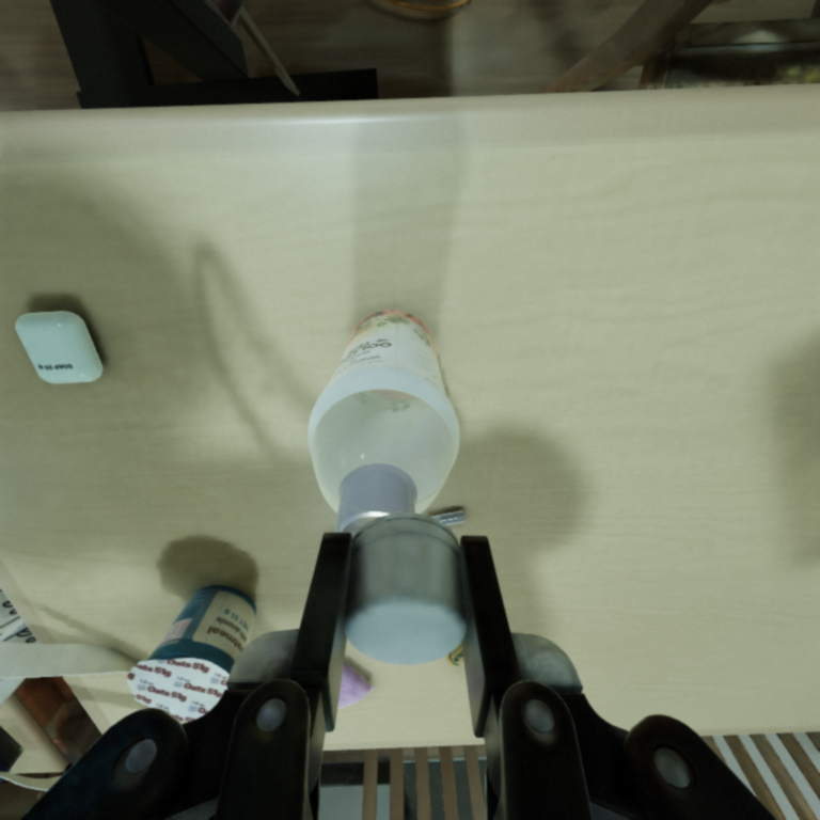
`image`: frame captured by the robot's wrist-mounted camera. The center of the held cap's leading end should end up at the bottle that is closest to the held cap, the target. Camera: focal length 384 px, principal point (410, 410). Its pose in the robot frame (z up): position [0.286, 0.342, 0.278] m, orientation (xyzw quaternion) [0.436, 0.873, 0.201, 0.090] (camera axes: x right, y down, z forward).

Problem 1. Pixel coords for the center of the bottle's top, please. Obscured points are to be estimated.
(375, 544)
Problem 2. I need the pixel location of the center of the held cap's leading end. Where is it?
(404, 549)
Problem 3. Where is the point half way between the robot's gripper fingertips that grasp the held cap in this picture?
(405, 557)
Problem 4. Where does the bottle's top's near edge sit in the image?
(376, 511)
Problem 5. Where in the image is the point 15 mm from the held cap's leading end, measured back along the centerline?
(403, 599)
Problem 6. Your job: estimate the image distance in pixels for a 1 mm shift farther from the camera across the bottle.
2.5
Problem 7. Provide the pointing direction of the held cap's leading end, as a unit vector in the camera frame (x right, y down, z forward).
[0.00, -0.52, 0.85]
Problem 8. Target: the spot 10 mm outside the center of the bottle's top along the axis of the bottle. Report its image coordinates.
(373, 572)
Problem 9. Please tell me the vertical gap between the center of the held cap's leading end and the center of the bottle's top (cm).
0.36
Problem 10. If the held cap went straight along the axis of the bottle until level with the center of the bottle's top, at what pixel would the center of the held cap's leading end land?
(404, 540)
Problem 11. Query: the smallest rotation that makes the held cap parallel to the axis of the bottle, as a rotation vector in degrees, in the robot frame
[3, -5, 0]
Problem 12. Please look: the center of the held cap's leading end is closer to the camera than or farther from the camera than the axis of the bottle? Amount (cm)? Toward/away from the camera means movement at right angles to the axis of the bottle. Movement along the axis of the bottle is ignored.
0.19 cm closer
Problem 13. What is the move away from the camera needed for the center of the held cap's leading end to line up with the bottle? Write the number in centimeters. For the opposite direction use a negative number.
0.19
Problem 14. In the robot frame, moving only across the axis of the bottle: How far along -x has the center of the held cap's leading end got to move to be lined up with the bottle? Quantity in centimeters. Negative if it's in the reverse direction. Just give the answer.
-0.63
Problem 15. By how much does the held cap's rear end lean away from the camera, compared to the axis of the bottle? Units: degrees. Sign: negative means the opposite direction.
6
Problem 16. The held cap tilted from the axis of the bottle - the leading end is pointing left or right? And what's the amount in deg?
1° right
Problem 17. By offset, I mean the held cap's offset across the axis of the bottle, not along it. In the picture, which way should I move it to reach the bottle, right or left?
left
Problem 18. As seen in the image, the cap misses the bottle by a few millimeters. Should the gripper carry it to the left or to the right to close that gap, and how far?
To the left, 8.5 mm
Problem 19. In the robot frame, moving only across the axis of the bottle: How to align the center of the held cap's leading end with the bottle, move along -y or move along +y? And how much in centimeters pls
0.59 cm -y
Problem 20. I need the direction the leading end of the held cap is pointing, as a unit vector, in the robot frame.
[-0.09, -0.05, -0.99]
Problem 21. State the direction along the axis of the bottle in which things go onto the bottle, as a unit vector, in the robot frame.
[0.00, 0.00, -1.00]
